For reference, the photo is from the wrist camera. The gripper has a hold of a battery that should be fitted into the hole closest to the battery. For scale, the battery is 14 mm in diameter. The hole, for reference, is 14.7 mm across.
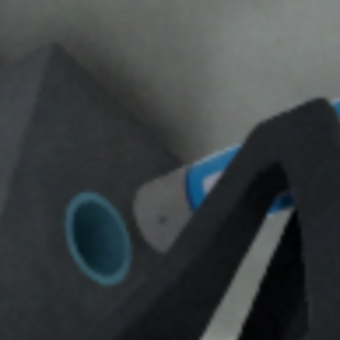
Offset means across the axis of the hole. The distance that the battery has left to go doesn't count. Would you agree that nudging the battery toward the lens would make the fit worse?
No
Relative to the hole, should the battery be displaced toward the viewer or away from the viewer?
Toward the viewer
